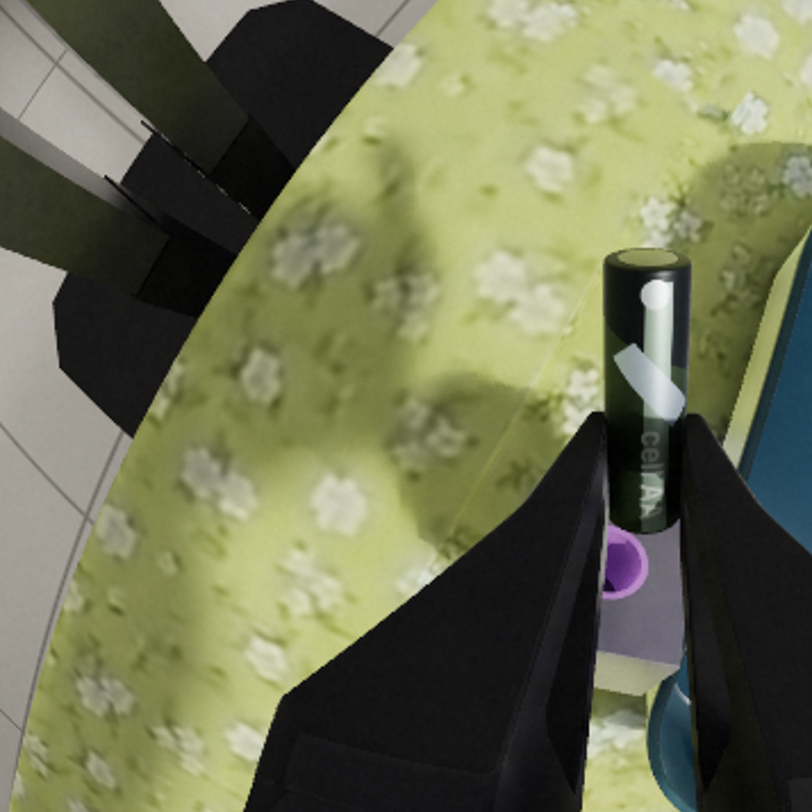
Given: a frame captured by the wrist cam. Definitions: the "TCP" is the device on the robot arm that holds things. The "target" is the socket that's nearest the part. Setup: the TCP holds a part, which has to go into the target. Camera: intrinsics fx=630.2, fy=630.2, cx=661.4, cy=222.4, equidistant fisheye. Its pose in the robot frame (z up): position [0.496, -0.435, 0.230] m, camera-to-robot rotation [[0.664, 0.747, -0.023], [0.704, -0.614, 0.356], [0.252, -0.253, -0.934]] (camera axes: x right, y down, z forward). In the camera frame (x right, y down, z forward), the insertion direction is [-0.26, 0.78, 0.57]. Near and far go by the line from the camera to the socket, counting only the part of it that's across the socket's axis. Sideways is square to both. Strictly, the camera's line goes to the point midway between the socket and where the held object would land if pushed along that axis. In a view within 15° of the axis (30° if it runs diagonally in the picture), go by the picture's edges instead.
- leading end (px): (643, 518)
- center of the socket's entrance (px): (607, 561)
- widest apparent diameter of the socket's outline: 69 px
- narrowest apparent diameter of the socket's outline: 60 px
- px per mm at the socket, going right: 4.2
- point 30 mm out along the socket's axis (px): (637, 507)
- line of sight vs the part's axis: 51°
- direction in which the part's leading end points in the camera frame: [-0.02, 0.98, 0.21]
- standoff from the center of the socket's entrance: 36 mm
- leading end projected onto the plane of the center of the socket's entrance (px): (606, 582)
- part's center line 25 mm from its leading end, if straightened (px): (682, 449)
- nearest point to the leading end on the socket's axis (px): (645, 493)
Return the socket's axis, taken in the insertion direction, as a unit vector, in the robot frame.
[0.39, -0.46, -0.80]
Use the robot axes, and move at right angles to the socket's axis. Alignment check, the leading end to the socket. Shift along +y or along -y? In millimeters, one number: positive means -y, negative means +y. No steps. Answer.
-4
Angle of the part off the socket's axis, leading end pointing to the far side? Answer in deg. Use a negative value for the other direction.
-18
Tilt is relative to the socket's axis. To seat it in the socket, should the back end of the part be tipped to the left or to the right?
right
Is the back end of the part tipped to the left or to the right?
left
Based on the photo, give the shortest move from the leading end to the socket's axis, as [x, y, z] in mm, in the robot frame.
[-2.4, 3.7, -3.3]
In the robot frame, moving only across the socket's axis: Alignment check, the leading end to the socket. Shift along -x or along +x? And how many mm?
-x, 2 mm
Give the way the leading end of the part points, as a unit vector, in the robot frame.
[0.71, -0.54, -0.45]
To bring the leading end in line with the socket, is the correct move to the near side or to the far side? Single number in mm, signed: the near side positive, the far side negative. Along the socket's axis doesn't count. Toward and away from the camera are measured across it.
-5
